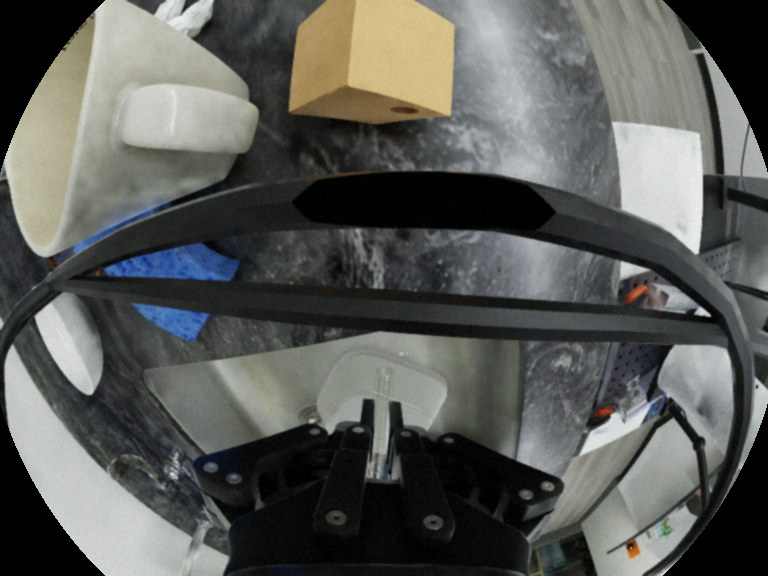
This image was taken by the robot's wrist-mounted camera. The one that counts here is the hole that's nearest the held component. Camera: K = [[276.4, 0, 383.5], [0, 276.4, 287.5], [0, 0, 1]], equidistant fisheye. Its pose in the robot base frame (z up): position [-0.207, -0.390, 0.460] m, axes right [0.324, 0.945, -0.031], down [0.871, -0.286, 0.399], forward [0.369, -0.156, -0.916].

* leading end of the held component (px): (385, 371)
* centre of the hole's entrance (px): (404, 110)
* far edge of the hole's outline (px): (404, 113)
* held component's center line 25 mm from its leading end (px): (381, 408)
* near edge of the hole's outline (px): (404, 107)
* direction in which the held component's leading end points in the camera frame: [0.08, -0.98, -0.18]
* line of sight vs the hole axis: 77°
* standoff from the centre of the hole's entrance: 124.8 mm
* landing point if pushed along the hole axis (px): (405, 112)
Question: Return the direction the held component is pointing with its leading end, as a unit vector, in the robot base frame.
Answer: [-0.89, 0.39, -0.23]
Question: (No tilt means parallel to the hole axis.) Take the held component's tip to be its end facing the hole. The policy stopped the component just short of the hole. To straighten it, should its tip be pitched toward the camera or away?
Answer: Its tip should be pitched toward the camera.
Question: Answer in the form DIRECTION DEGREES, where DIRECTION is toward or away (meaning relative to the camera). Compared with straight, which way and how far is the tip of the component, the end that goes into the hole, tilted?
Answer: away 13
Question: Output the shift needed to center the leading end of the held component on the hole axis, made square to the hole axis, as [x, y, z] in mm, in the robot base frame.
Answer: [-0.2, -0.6, 4.2]
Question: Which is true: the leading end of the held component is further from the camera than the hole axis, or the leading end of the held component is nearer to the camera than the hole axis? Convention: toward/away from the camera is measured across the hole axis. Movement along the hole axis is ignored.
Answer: further
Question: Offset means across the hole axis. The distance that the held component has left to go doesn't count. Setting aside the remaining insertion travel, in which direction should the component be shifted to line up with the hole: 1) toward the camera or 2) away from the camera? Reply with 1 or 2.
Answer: 1
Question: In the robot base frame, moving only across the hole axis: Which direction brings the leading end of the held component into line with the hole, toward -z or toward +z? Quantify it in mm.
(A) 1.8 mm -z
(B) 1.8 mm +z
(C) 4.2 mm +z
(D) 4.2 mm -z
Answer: C
